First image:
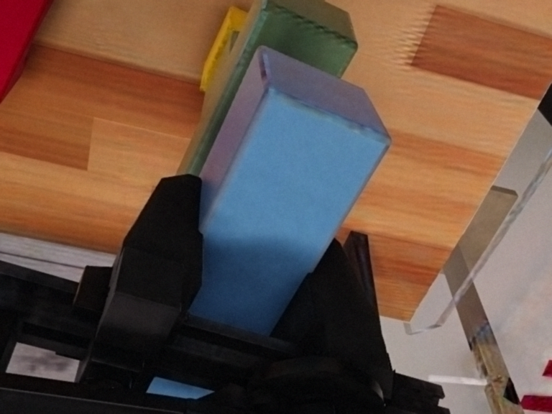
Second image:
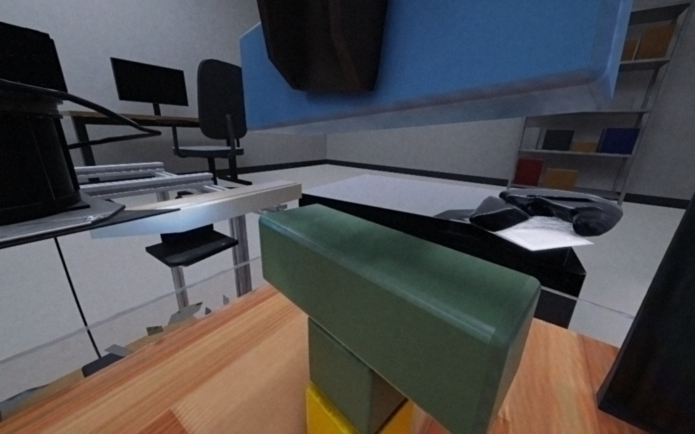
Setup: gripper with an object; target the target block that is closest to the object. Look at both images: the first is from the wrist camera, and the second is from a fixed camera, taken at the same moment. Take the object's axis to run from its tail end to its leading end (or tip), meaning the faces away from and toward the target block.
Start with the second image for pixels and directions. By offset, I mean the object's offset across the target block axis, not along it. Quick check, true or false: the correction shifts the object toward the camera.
False
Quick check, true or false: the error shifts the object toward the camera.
True
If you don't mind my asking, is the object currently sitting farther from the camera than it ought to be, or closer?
closer
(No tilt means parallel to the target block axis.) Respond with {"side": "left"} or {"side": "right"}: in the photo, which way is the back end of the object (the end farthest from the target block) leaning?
{"side": "left"}
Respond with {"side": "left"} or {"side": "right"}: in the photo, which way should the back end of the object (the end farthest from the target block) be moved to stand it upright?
{"side": "right"}
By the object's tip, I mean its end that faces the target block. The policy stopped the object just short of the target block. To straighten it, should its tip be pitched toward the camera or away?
Its tip should be pitched away from the camera.
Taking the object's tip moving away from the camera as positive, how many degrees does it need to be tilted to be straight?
5°
